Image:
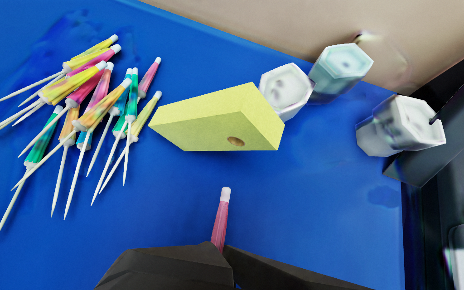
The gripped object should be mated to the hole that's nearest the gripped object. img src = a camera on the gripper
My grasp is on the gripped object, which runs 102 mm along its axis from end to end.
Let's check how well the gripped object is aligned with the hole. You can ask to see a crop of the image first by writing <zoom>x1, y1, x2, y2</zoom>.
<zoom>190, 130, 320, 260</zoom>
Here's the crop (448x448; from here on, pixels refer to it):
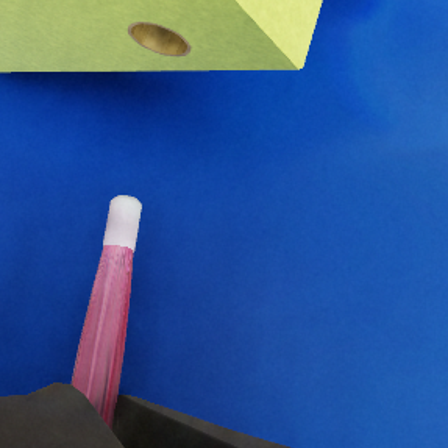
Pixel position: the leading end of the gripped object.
[127, 197]
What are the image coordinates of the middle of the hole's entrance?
[159, 39]
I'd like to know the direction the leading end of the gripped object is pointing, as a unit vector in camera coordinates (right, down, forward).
[0.16, -0.87, 0.46]
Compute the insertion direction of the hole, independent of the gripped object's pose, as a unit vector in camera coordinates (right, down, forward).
[0.33, -0.86, 0.39]
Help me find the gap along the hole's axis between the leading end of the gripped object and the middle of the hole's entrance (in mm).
29.1 mm
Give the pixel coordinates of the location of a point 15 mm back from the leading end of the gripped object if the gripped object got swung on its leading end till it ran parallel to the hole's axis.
[93, 289]
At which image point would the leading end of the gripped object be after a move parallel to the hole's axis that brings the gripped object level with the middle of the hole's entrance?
[183, 42]
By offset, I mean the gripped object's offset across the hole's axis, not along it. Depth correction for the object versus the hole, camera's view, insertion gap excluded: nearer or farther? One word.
farther
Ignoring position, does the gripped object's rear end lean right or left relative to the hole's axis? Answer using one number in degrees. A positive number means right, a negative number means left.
10
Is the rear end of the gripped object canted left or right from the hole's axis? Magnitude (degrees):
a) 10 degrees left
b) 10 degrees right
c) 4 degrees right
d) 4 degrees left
b
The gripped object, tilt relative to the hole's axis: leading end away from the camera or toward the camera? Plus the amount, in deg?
away, 4 degrees
